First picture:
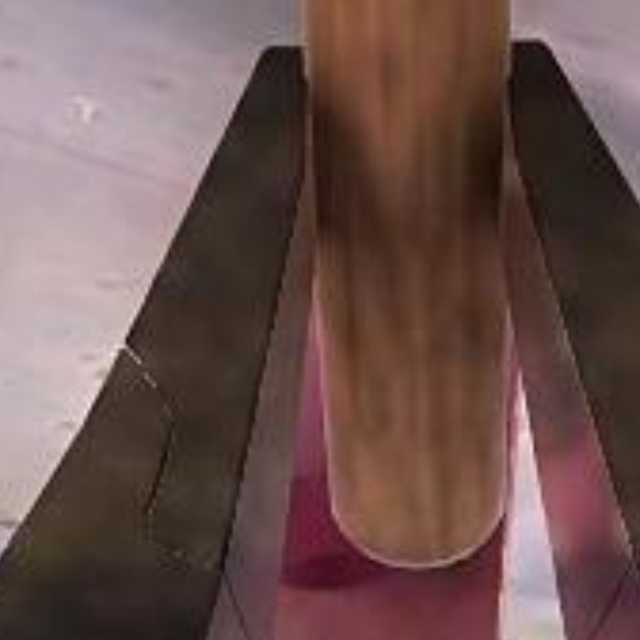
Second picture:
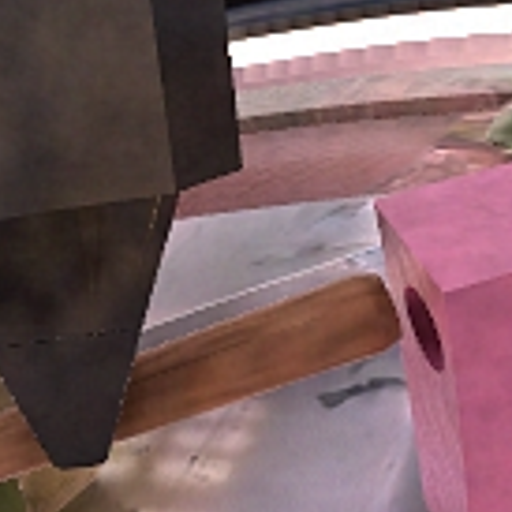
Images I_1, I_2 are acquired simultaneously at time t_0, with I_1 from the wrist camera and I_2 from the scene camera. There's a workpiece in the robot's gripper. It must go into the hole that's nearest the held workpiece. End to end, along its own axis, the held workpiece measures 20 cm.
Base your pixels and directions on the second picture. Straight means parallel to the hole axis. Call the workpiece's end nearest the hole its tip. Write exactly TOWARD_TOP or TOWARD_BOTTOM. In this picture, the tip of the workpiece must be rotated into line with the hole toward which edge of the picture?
TOWARD_BOTTOM
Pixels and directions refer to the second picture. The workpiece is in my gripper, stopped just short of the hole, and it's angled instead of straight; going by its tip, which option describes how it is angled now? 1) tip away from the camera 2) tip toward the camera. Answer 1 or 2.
2
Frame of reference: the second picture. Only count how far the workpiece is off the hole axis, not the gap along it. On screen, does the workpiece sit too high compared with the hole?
Yes
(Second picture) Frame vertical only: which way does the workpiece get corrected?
Toward the bottom
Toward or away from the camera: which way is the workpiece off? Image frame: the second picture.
Away from the camera
